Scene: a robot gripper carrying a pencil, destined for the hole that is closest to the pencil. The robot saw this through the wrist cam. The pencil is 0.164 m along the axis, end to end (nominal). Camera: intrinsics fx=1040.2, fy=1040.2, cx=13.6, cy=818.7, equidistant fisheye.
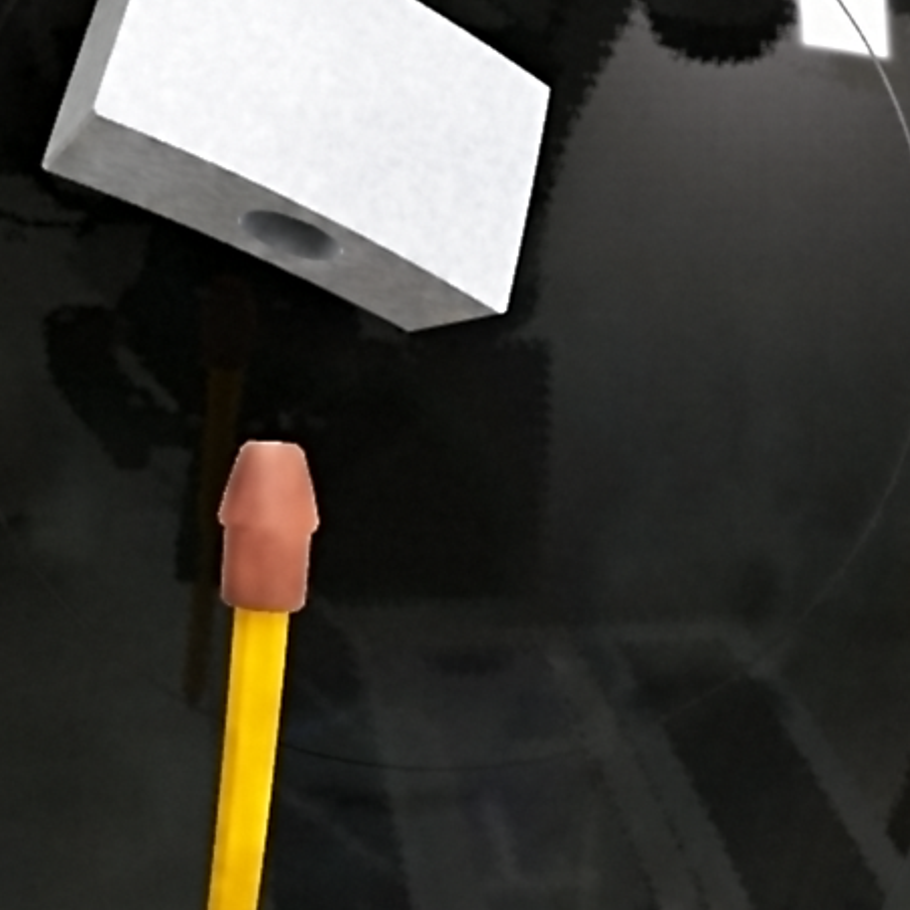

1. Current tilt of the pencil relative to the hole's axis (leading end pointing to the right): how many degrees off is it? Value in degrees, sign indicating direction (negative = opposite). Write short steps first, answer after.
Leading end at (273, 443)
50 mm back along its center line: (245, 786)
If it were straight, that would be at (166, 794)
The difference has a component of 77.4 px to the right
At about 7.01 px/mm, that's 77.4 / 7.01 = 11.0 mm
Its rear end leans asin(11.0 / 50) = 13° that way, so its leading end points to the left
=> -13
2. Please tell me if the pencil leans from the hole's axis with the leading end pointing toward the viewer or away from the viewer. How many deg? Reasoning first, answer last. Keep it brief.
If it were straight, the pencil would be seen about 78° from end-on
It's seen about 93° from end-on
Its rear end leans 93 - 78 = 15° away from the viewer, so its leading end points toward the viewer
=> Toward, 15 deg
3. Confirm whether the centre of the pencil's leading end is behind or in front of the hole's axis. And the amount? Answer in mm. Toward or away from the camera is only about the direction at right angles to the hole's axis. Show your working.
Leading end at (273, 443), hole at (290, 236)
Gap along the axis ≈ 29.4 mm
Pushed straight in, it lands at (325, 251)
Its miss has a component of 5.3 px away from the viewer
Scale that way ≈ 2.69 px/mm
Offset = 5.3 / 2.69 = 2.0 mm
=> Behind, 2.0 mm
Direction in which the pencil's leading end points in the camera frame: [0.01, -0.91, -0.42]
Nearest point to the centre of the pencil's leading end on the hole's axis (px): (236, 429)
